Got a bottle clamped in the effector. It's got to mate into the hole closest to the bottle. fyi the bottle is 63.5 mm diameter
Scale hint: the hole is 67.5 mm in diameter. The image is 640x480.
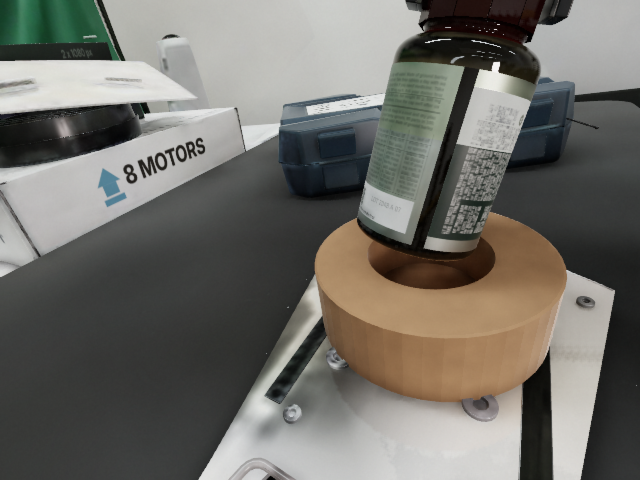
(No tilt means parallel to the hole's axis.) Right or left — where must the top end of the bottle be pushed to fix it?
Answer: It must be pushed to the left.
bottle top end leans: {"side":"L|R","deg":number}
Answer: {"side":"R","deg":15}
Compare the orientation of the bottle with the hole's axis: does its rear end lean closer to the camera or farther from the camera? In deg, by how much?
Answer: 12 degrees farther
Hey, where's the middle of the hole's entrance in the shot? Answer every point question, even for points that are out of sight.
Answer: [428, 251]
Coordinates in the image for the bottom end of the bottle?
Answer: [412, 238]
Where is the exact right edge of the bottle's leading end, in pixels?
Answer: [468, 252]
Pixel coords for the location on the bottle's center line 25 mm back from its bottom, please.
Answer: [425, 193]
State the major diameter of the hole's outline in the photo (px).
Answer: 128
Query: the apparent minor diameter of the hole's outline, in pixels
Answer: 66
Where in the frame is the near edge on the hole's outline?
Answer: [429, 289]
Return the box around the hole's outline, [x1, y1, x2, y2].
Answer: [367, 223, 495, 289]
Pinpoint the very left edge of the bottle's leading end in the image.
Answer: [358, 224]
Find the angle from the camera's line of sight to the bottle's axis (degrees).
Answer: 72
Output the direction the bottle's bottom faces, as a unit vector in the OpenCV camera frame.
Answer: [-0.18, 0.91, 0.36]
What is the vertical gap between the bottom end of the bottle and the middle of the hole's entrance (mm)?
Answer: 10
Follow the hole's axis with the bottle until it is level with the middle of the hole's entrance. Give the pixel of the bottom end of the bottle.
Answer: [412, 253]
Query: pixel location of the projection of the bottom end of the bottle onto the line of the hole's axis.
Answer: [428, 236]
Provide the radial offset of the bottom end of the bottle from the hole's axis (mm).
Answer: 9
